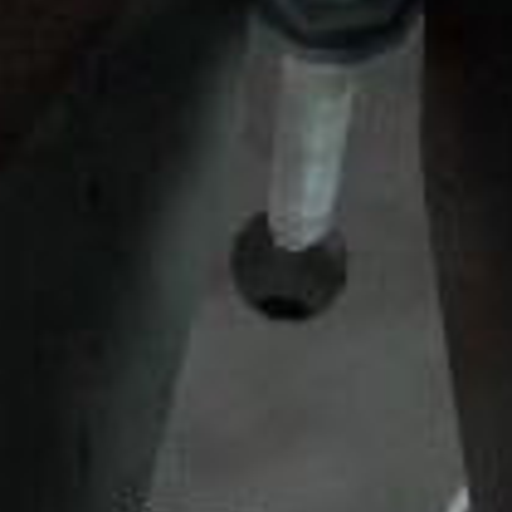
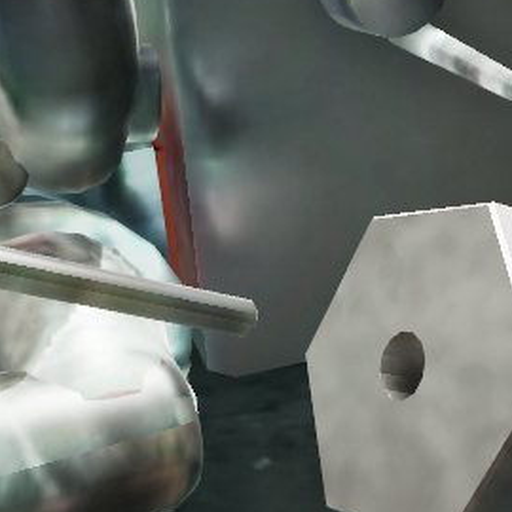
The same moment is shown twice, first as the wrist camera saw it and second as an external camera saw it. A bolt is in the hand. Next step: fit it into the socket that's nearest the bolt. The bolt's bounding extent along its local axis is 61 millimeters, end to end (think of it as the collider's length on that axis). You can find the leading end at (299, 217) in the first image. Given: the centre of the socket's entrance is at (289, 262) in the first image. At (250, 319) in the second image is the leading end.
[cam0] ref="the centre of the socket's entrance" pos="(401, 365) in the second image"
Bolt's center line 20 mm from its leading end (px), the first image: (309, 139)
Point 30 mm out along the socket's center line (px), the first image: (303, 161)
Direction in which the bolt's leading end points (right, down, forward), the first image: [-0.05, 0.23, 0.97]
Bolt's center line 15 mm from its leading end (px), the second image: (128, 294)
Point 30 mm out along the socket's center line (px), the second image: (181, 320)
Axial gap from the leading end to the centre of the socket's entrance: 22 mm
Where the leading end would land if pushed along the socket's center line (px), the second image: (402, 352)
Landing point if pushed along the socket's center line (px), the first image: (290, 285)
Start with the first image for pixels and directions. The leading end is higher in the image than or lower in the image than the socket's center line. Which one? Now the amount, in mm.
Lower, 2 mm
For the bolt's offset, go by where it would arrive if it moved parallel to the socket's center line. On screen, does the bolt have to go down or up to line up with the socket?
Up
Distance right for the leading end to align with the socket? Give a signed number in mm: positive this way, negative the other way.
0
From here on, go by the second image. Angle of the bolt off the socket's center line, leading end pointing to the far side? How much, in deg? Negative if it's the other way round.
0
